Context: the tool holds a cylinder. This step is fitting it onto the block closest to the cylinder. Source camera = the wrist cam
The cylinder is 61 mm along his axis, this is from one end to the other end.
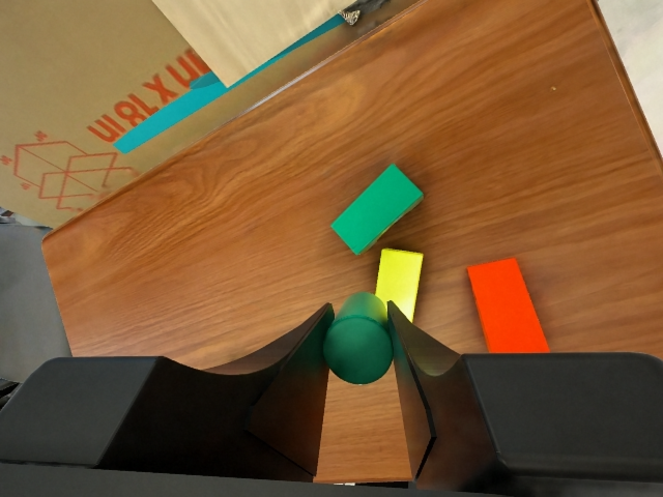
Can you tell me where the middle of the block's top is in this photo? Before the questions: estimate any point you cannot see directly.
(395, 293)
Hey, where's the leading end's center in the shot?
(363, 315)
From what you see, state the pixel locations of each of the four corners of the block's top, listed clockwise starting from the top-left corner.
(381, 248), (423, 255), (409, 338), (370, 328)
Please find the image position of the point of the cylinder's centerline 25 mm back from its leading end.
(362, 327)
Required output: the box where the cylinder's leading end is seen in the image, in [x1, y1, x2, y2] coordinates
[340, 291, 387, 337]
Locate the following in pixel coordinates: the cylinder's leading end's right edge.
(387, 316)
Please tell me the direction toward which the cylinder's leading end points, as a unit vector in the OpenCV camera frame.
[0.15, -0.03, 0.99]
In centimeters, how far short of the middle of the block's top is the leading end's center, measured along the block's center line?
Unclear from nearly end-on: probably 1.90 to 4.00 cm. A look from the side would settle it.
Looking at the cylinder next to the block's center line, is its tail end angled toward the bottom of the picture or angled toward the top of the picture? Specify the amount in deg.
2.4° up
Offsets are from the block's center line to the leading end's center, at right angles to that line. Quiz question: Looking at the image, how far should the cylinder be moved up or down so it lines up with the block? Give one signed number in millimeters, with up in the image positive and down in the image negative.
+8.7 mm
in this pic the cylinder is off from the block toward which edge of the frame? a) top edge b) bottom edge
b
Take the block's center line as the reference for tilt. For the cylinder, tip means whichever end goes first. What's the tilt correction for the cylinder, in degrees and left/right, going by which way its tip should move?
10.7° right
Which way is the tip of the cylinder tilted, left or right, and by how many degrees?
Left, 10.7 degrees
